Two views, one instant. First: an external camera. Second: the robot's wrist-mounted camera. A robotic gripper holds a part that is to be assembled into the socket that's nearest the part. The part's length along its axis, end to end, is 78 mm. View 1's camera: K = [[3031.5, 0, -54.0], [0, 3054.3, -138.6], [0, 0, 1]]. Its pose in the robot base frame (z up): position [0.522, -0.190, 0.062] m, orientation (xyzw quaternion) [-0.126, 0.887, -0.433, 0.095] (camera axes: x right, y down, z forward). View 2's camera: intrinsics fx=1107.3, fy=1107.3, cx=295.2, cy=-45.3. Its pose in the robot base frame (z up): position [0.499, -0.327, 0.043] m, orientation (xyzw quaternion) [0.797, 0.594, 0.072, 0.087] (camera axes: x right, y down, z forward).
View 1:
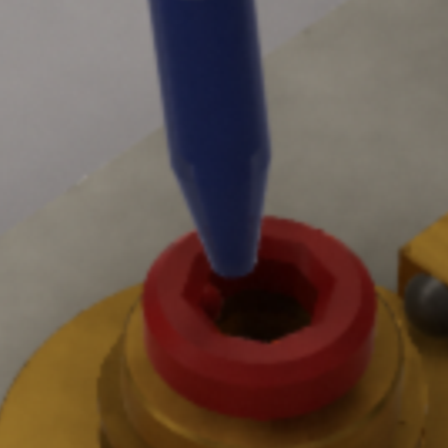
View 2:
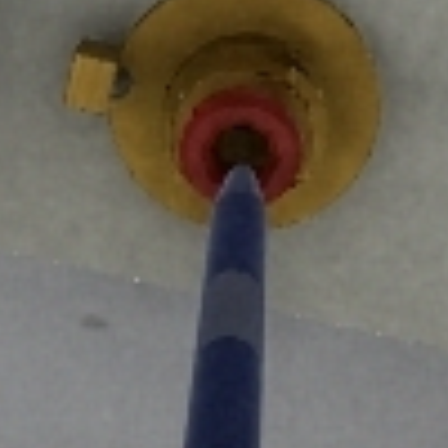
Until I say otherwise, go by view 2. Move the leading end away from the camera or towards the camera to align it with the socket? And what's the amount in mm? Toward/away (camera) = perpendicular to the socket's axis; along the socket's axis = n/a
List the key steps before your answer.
View 2: leading end at [242, 174], socket at [240, 156]
View 1: leading end at [233, 264], socket at [258, 287]
Let g be the gap along the axis, d the offset away from view 2's camera, and s the offset to the right in view 2
s ≈ 0.5 mm
In view 2 it looks 2.5 mm out along the axis: 0.4 g + 0.92 d = 2.5
In view 1 it looks 1.7 mm out along the axis: 0.7 g + 0.41 d - 0.58 s = 1.7
Solving: g = 1.7 mm, d = 2.0 mm
Answer: Towards, 2.0 mm
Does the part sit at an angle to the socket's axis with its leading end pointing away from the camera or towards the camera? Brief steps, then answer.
Leading end at [242, 174]
50 mm back along its center line: [223, 427]
If it were straight, that would be at [224, 383]
The difference has a component of 46.2 px away from the camera
At about 8.8 px/mm, that's 46.2 / 8.8 = 5.2 mm
Its rear end leans asin(5.2 / 50) = 6° that way, so its leading end points towards the camera
Answer: Towards
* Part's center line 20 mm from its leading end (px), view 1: [208, 57]
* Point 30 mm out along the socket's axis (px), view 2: [231, 258]
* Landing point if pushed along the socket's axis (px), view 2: [242, 169]
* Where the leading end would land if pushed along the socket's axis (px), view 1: [233, 280]
